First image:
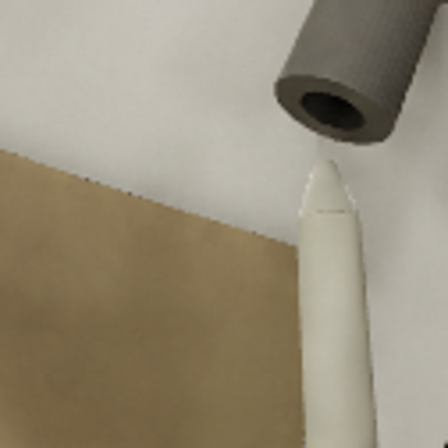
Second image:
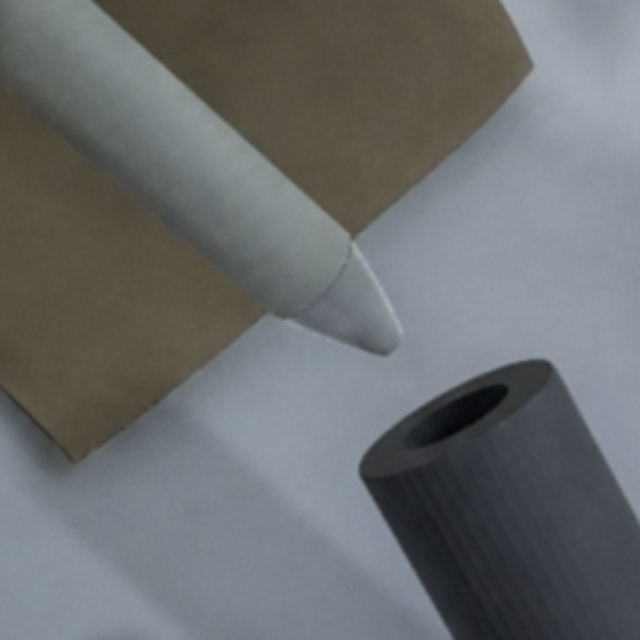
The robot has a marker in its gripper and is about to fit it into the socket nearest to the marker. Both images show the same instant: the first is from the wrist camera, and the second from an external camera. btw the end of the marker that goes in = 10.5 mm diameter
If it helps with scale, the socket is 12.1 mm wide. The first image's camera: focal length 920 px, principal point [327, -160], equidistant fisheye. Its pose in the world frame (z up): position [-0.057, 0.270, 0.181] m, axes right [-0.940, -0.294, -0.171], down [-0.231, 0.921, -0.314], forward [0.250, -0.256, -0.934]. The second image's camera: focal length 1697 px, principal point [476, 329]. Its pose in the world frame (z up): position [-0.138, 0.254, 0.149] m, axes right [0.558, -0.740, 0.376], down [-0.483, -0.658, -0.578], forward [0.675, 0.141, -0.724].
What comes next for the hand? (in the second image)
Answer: Swing the marker's back end 18° right and 16° away from the camera, pivoting on its leading end. Move the marker 2.0 mm right and 1.2 mm away from the camera. Then push it straight in.
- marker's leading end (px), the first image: [325, 163]
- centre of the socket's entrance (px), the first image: [332, 111]
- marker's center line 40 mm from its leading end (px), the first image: [338, 393]
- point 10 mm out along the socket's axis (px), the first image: [311, 159]
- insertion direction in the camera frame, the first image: [0.35, -0.66, 0.67]
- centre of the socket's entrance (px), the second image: [455, 416]
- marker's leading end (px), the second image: [391, 344]
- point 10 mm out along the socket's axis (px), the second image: [407, 329]
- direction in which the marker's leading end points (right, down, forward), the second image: [0.66, 0.60, 0.46]
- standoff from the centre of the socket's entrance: 9.7 mm
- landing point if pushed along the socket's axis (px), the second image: [438, 428]
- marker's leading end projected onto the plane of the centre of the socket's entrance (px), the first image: [344, 116]
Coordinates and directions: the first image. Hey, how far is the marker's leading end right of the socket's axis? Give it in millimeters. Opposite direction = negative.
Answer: +2.3
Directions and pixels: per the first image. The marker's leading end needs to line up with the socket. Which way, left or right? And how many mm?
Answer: left, 2.3 mm
